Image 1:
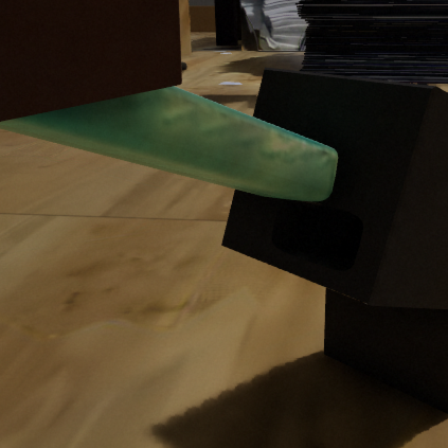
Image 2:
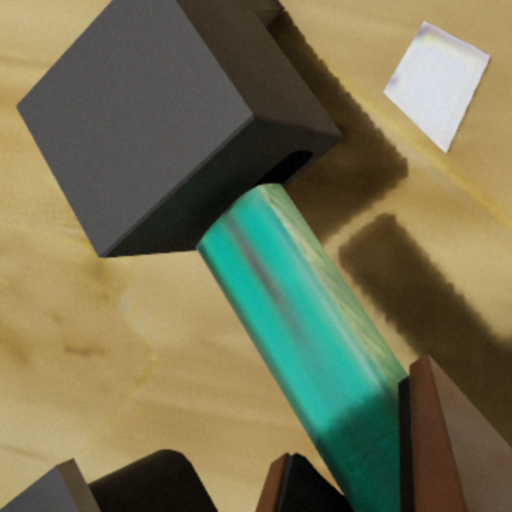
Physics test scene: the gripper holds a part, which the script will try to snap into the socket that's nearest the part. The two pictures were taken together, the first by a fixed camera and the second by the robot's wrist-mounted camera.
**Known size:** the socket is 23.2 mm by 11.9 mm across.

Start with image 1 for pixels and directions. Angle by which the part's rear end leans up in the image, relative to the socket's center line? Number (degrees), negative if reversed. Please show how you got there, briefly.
Leading end at [296, 173]
30 mm back along its center line: [181, 137]
If it were straight, that would be at [179, 140]
The difference has a component of 3.9 px up in the image
At about 6.11 px/mm, that's 3.9 / 6.11 = 0.6 mm
Its rear end leans asin(0.6 / 30) = 1° that way, so its leading end points down in the image
Answer: +1
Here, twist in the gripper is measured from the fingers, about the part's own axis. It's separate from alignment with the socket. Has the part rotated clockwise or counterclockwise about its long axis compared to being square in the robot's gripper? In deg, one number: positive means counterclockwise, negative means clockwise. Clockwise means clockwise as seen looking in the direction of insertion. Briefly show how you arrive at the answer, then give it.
Across its leading end, its midline runs from [291, 199] to [301, 146]
Square in the fingers, that would run from [288, 198] to [305, 147]
So it's rolled about 11° counterclockwise
Answer: +11
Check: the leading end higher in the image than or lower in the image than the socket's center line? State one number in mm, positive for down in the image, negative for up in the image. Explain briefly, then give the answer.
Leading end at [296, 173], socket at [314, 232]
Gap along the axis ≈ 3.2 mm
Pushed straight in, it lands at [306, 176]
Its miss has a component of 53.3 px up in the image
Scale that way ≈ 4.94 px/mm
Offset = 53.3 / 4.94 = 10.8 mm
Answer: -10.8
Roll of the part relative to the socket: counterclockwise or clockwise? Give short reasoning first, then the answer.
Across its leading end, its midline runs from [291, 199] to [301, 146]
Matched to the socket, that would run from [289, 199] to [303, 147]
So it's rolled about 7° counterclockwise
Answer: counterclockwise
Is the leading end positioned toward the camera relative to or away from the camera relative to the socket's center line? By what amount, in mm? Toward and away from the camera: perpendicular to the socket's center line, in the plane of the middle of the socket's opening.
away, 5.6 mm
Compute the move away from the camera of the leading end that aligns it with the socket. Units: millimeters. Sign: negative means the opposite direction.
-5.6
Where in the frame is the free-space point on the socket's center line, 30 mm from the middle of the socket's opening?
[202, 212]
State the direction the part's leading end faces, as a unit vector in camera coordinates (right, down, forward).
[0.66, 0.05, 0.75]
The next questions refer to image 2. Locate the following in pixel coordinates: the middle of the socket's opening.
[270, 183]
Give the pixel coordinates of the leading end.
[234, 210]
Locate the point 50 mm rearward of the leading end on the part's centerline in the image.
[365, 418]
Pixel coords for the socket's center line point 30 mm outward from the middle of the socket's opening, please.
[344, 294]
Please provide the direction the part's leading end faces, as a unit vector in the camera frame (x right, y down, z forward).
[-0.53, -0.78, 0.34]
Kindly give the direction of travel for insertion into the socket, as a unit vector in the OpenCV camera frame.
[-0.54, -0.78, 0.32]
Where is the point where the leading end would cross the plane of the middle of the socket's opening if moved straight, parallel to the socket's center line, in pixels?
[226, 198]
